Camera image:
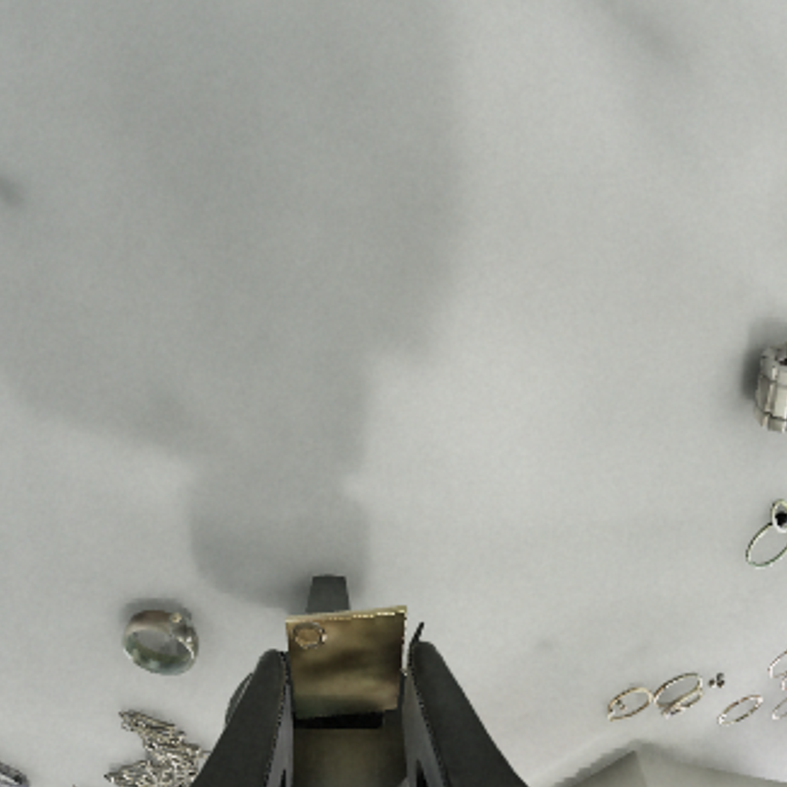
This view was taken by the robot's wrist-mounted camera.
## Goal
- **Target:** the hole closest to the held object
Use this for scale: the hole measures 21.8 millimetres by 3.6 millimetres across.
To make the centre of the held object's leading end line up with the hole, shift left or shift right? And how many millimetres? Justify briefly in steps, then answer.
Leading end at (347, 712), hole at (326, 721)
Gap along the axis ≈ 1.6 mm
Pushed straight in, it lands at (347, 717)
Its miss has a component of 21.3 px right
Scale that way ≈ 5.29 px/mm
Offset = 21.3 / 5.29 = 4.0 mm
Answer: Left, 4.0 mm

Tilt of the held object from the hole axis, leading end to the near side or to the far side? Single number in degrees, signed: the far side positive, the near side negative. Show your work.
If it were straight, the held object would be seen about 32° from end-on
It's seen about 31° from end-on
Its tail end leans 32 - 31 = 1° to the near side, so its leading end points to the far side
Answer: 1

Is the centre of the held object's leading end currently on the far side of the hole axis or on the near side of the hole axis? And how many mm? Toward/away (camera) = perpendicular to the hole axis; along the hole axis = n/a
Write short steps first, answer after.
Leading end at (347, 712), hole at (326, 721)
Gap along the axis ≈ 1.6 mm
Pushed straight in, it lands at (347, 717)
Its miss has a component of 3.8 px to the far side
Scale that way ≈ 4.33 px/mm
Offset = 3.8 / 4.33 = 0.9 mm
Answer: Far side, 0.9 mm

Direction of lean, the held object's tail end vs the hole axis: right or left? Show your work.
Leading end at (347, 712)
20 mm back along its center line: (341, 651)
If it were straight, that would be at (347, 649)
The difference has a component of 6.6 px left
At about 6.12 px/mm, that's 6.6 / 6.12 = 1.1 mm
Its tail end leans asin(1.1 / 20) = 3° that way, so its leading end points right
Answer: Left

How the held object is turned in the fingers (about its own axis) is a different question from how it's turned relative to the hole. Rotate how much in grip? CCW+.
-6°

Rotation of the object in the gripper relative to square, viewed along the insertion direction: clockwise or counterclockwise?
Counterclockwise

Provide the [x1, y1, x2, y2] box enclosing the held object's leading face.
[298, 703, 396, 721]

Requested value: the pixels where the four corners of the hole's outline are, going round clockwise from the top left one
(269, 711), (383, 712), (384, 728), (267, 727)

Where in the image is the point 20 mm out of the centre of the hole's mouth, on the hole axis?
(323, 660)

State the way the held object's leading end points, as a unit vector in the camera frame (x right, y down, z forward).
[0.04, 0.86, 0.50]
